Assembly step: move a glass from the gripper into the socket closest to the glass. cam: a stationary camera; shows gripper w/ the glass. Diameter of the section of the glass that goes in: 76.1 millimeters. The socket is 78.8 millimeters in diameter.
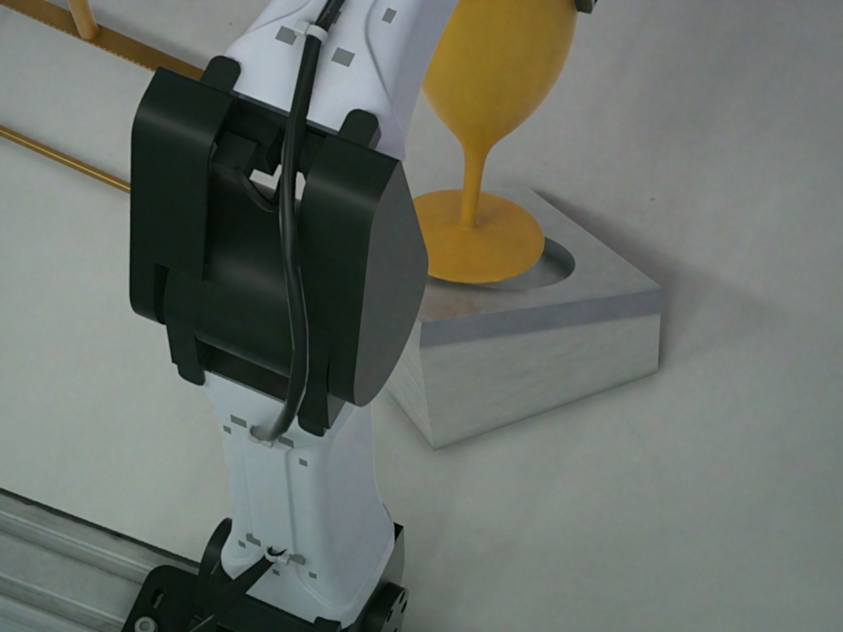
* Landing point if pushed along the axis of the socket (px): [464, 257]
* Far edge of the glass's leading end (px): [471, 192]
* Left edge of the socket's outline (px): [416, 247]
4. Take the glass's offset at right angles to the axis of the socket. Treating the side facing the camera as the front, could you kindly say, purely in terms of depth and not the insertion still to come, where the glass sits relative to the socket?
In front of it
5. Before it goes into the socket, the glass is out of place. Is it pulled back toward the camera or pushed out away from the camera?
Pulled back
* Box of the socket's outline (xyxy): [415, 224, 575, 289]
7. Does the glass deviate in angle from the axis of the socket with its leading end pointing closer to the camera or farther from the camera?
Farther
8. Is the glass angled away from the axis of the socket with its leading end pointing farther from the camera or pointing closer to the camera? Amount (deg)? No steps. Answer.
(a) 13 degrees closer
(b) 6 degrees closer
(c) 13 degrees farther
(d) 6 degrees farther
c
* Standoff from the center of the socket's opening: 10.9 mm
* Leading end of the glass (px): [466, 237]
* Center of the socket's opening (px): [495, 256]
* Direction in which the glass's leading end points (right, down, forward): [-0.07, 0.79, 0.61]
